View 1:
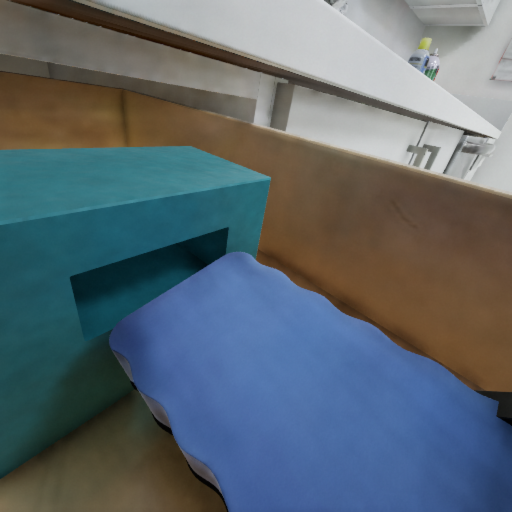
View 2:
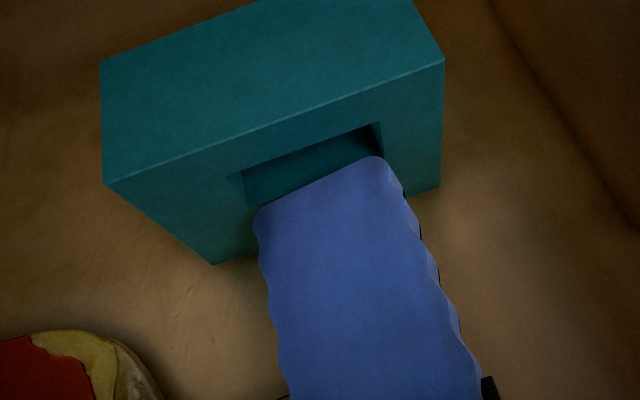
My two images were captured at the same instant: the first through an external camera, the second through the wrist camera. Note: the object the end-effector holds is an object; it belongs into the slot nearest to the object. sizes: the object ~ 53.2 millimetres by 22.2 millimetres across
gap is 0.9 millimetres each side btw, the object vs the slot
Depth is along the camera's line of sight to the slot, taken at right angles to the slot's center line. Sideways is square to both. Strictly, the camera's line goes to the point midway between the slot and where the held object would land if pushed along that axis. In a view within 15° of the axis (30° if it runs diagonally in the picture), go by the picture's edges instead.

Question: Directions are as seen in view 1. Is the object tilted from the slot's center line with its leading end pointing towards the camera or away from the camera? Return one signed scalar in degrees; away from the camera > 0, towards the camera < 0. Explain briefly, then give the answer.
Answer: If it were straight, the object would be seen about 54° from end-on
It's seen about 52° from end-on
Its rear end leans 54 - 52 = 2° towards the camera, so its leading end points away from the camera
Answer: 2
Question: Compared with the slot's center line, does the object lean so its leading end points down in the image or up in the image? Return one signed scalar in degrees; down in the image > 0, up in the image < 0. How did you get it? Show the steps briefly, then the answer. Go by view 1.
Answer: Leading end at [183, 304]
50 mm back along its center line: [301, 408]
If it were straight, that would be at [301, 410]
The difference has a component of 2.2 px up in the image
At about 4.18 px/mm, that's 2.2 / 4.18 = 0.5 mm
Its rear end leans asin(0.5 / 50) = 1° that way, so its leading end points down in the image
Answer: 1
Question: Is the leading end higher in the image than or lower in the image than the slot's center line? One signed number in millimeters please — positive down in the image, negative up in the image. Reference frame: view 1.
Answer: 3.2
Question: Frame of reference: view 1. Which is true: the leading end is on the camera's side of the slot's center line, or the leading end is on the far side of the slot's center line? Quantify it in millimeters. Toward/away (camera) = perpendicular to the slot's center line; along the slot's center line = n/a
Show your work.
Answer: View 1: leading end at [183, 304], slot at [167, 276]
View 2: leading end at [324, 194], slot at [308, 167]
Let g be the gap along the axis, d the offset away from view 1's camera, and s the offset downward in view 1
s ≈ 3.2 mm
In view 1 it looks 10.9 mm out along the axis: 0.73 g + 0.68 d - 0.02 s = 10.9
In view 2 it looks 2.4 mm across the axis (right is positive): 0.61 d - 0.79 s = 2.4
Solving: g = 7.5 mm, d = 8.1 mm
Answer: 8.1 mm to the far side
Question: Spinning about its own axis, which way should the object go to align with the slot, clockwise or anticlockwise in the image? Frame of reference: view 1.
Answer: It should go clockwise.
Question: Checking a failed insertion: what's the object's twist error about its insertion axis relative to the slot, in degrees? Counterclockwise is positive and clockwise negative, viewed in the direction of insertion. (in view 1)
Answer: 11°
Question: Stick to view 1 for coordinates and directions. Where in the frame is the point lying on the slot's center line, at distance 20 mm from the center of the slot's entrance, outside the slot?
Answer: [204, 308]
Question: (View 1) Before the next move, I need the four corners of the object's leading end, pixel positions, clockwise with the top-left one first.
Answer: [109, 324], [229, 250], [232, 291], [132, 365]
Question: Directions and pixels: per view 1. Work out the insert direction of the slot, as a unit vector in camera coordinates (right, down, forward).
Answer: [-0.74, -0.45, 0.50]
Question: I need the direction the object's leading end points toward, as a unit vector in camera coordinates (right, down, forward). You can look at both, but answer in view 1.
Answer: [-0.74, -0.43, 0.52]
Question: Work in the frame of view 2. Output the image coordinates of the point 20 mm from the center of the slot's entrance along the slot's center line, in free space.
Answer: [323, 215]
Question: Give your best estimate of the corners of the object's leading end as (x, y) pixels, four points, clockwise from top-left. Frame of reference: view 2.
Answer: [255, 207], [370, 151], [389, 180], [285, 229]
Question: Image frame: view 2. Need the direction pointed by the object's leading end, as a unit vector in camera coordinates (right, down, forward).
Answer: [-0.25, -0.82, 0.51]
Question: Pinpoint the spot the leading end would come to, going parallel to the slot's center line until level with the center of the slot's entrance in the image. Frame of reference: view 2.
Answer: [318, 177]
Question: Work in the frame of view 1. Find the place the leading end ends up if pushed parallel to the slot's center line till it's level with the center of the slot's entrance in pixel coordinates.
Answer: [171, 293]
